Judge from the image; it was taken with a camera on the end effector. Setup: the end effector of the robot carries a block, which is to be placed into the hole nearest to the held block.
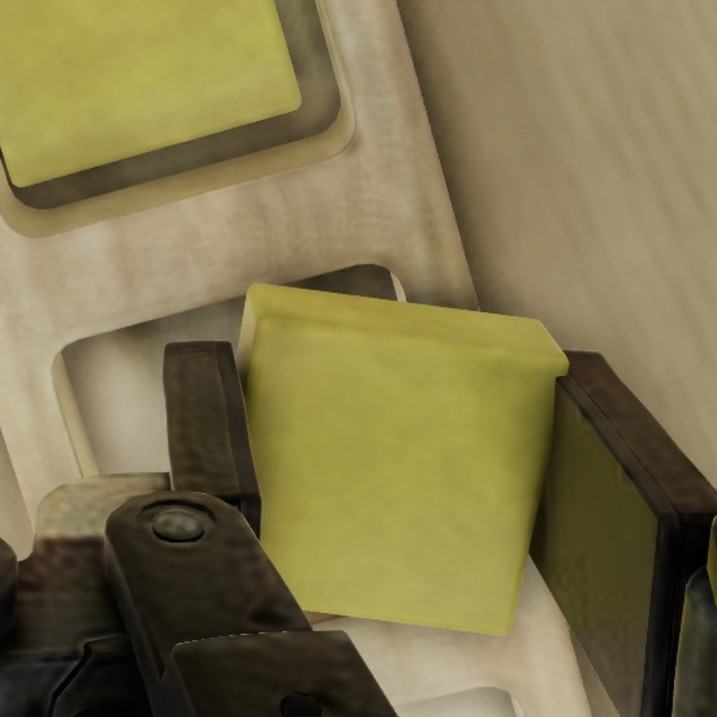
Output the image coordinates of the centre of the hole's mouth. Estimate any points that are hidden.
[265, 465]
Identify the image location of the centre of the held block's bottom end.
[369, 434]
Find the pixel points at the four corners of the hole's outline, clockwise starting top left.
[42, 348], [396, 254], [486, 582], [140, 667]
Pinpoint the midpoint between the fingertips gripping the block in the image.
[371, 427]
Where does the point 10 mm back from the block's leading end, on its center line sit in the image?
[387, 479]
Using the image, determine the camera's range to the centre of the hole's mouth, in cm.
17.7 cm
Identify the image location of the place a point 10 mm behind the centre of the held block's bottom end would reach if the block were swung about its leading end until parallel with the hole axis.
[384, 473]
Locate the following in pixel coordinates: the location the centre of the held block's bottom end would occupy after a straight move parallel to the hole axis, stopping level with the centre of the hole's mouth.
[366, 427]
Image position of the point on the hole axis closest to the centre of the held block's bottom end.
[266, 473]
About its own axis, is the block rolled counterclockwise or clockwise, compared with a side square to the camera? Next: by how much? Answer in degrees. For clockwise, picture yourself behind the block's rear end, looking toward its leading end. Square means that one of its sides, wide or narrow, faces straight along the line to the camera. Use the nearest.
30° clockwise
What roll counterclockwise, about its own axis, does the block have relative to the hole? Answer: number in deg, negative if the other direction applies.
-24
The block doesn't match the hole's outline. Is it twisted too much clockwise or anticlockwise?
clockwise
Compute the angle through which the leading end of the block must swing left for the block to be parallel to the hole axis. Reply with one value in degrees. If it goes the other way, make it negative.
-1
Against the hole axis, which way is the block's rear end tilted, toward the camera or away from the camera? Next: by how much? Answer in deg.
4° away
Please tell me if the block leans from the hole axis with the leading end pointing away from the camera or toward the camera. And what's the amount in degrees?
4° toward
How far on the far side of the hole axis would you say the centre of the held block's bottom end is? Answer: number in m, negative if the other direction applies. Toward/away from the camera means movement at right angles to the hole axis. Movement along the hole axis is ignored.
-0.0014
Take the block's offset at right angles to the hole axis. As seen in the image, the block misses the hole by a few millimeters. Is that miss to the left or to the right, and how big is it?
To the right, 11.7 mm
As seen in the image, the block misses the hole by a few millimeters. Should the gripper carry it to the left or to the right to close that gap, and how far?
To the left, 11.7 mm
